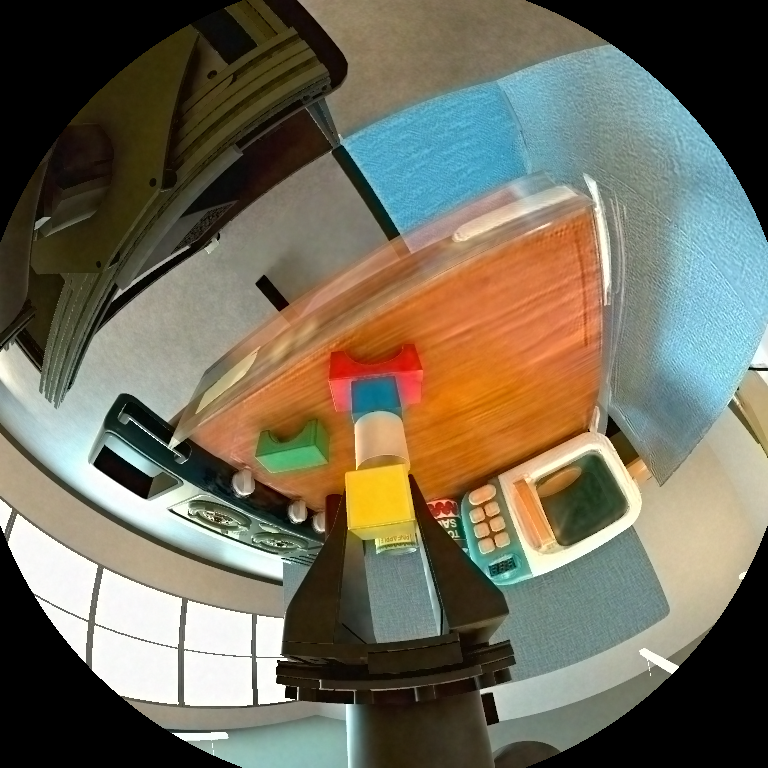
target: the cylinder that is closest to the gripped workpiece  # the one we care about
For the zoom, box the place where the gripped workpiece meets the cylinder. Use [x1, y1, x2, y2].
[330, 440, 450, 560]
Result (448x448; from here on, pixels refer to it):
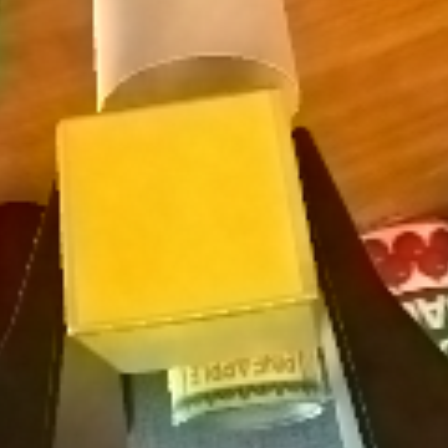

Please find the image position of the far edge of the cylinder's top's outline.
(204, 160)

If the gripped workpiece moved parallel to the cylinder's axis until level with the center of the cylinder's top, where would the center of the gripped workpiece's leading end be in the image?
(181, 105)

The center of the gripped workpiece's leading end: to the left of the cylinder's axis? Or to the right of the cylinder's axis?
left

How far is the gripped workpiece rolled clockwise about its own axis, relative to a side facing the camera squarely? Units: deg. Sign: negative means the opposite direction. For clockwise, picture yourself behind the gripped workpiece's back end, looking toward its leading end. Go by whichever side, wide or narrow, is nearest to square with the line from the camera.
-6

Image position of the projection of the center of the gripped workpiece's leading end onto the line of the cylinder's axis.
(204, 150)

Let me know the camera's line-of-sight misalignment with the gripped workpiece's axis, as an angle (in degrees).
68

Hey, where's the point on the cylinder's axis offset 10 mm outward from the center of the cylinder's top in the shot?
(207, 174)

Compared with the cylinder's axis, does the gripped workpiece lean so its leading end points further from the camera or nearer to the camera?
nearer

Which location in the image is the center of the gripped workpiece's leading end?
(185, 143)

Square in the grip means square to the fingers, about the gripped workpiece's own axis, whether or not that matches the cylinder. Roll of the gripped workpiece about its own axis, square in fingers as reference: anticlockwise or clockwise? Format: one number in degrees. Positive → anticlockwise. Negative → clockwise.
1

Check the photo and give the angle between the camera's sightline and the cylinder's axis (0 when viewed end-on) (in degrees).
59

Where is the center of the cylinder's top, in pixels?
(200, 112)

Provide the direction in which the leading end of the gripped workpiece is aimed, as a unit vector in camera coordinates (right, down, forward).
[-0.12, -0.74, 0.66]

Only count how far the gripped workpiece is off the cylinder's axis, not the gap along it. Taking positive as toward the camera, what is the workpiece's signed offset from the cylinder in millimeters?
+3 mm
